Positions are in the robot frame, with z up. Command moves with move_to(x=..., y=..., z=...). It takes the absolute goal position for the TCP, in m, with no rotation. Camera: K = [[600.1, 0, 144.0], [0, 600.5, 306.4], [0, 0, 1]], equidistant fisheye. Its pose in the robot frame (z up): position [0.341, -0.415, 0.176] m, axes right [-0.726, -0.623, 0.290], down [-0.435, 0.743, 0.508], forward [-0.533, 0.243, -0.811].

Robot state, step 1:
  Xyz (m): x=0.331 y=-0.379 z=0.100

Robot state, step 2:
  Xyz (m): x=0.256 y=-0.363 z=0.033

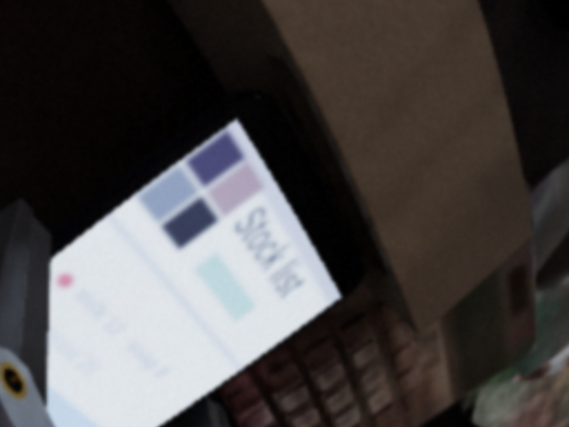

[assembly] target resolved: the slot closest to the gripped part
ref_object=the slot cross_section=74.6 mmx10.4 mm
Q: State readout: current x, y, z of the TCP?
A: x=0.256 y=-0.363 z=0.033
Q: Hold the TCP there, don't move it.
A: move_to(x=0.256, y=-0.363, z=0.033)
